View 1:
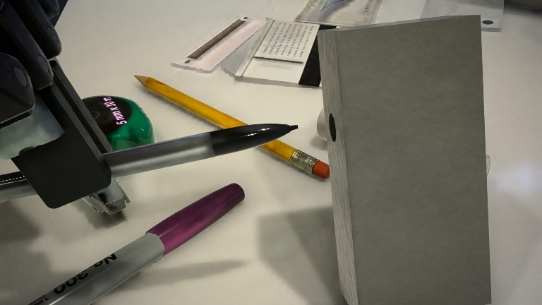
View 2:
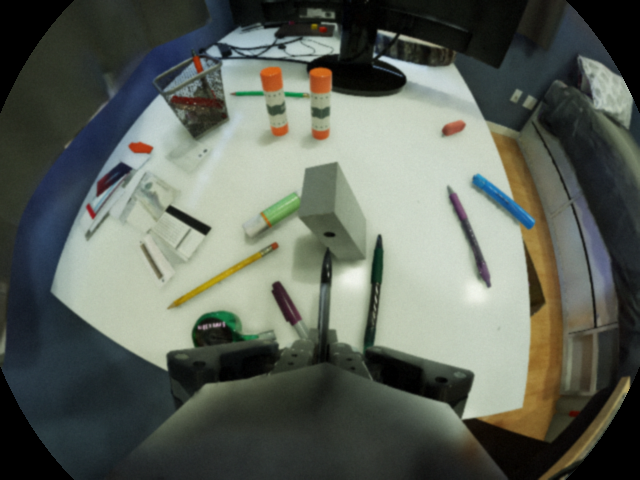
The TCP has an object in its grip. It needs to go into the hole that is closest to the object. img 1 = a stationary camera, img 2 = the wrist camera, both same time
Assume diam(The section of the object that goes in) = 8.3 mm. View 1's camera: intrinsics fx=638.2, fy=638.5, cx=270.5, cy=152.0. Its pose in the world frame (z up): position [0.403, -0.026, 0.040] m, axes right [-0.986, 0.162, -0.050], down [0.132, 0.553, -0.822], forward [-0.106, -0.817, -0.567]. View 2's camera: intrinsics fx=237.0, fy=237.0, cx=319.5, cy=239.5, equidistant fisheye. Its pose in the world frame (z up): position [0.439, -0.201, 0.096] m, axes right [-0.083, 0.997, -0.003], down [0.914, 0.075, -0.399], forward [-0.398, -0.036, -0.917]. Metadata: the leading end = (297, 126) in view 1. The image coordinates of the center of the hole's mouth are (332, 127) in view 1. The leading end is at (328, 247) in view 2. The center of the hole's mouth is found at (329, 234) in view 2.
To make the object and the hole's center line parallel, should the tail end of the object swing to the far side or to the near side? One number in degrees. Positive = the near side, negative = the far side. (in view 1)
2
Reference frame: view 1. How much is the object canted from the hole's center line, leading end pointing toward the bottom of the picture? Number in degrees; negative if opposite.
-4
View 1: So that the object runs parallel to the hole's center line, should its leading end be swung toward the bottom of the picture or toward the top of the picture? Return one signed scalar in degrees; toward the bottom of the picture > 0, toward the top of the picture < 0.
4
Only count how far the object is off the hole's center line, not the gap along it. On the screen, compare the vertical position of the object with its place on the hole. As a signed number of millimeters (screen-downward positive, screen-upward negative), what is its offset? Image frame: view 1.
-1.8 mm
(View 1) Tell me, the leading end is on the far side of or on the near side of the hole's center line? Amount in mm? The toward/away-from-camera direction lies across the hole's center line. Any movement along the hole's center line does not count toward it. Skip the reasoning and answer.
near side, 0.8 mm
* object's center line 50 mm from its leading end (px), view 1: (147, 157)
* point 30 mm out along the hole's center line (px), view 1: (242, 139)
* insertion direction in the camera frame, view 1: [0.99, -0.13, 0.11]
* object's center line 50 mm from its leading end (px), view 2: (324, 313)
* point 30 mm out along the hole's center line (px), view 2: (326, 271)
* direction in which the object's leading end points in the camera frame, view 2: [0.07, -0.94, 0.33]
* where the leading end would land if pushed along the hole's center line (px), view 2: (329, 233)
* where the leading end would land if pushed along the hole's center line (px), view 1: (332, 122)
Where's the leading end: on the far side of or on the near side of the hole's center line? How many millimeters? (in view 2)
near side, 1.9 mm
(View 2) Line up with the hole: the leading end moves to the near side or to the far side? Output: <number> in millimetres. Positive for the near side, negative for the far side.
-1.9
